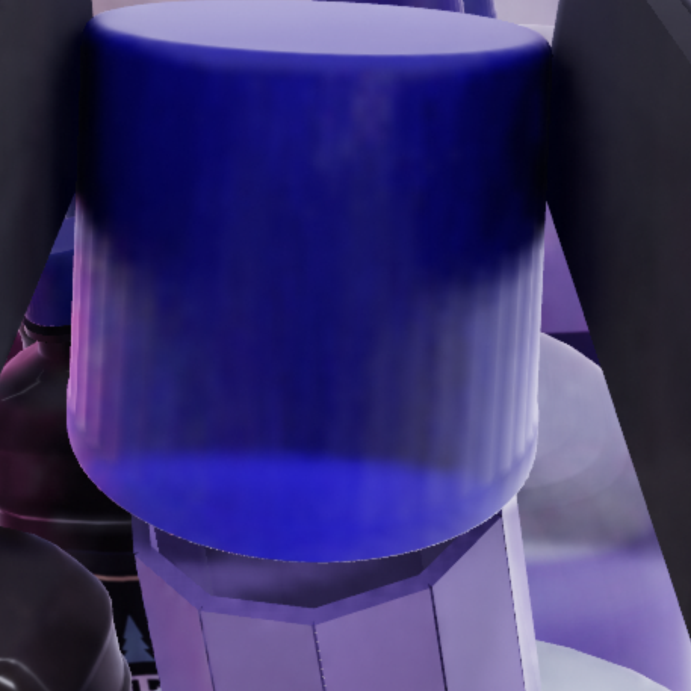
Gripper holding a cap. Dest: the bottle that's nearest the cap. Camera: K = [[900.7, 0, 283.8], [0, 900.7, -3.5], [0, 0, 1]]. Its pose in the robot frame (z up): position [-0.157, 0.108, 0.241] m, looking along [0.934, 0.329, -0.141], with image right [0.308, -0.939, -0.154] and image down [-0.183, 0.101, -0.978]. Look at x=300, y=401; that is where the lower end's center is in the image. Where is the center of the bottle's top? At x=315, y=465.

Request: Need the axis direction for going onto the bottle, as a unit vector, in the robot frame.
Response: [0.00, 0.00, -1.00]
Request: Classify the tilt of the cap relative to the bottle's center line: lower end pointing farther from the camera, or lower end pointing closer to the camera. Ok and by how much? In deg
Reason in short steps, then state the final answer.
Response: If it were straight, the cap would be seen about 58° from end-on
It's seen about 61° from end-on
Its upper end leans 61 - 58 = 3° farther from the camera, so its lower end points closer to the camera
So: Closer, 3°
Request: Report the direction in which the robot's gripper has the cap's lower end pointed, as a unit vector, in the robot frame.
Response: [-0.11, 0.16, -0.98]
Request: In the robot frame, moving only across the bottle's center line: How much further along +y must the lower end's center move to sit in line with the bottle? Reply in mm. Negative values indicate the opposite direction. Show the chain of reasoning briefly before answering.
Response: Move right ≈ 0.3 mm, along [0.38, -0.92, 0.00]
Move farther from the camera ≈ 0.1 mm, along [0.92, 0.38, 0.00]
y: 0.3 × -0.92 + 0.1 × 0.38 = -0.2 mm
So: -0.2
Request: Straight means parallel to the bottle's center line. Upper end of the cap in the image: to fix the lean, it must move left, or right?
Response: left
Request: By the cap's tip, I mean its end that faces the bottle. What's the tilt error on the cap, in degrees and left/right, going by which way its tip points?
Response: 11° left
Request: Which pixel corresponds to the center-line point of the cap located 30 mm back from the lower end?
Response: x=314, y=56
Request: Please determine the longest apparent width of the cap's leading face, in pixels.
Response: 471 px
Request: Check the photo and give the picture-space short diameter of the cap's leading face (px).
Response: 260 px
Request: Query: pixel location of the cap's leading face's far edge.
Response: x=283, y=303
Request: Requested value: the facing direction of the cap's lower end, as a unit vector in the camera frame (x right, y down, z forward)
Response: [-0.04, 1.00, 0.09]
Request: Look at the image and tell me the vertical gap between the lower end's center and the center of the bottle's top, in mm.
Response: 6.2 mm
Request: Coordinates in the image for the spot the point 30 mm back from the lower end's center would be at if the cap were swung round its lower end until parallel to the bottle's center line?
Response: x=244, y=64
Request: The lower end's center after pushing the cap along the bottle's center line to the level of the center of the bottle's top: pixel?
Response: x=311, y=466
